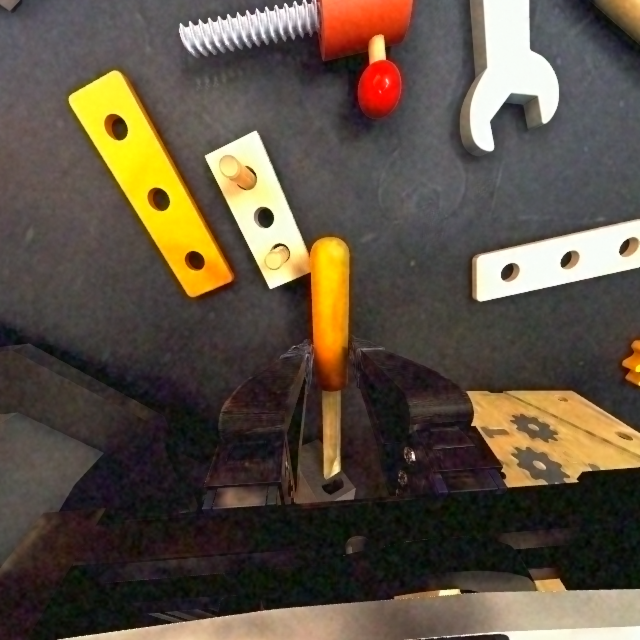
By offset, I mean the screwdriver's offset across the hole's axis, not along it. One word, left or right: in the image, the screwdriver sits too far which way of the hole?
left
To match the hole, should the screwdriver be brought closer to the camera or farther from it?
Closer
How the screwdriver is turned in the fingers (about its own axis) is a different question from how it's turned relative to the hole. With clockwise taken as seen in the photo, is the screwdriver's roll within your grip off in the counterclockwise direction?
Yes
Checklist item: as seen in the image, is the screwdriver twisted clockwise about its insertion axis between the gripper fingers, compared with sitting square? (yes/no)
No
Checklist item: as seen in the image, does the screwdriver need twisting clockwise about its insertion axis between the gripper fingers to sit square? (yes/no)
Yes
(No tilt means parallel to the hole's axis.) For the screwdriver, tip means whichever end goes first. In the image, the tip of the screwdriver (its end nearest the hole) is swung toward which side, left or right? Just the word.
right
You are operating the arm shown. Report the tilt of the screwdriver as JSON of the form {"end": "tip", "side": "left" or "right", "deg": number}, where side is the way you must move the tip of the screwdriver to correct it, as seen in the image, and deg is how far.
{"end": "tip", "side": "left", "deg": 6}
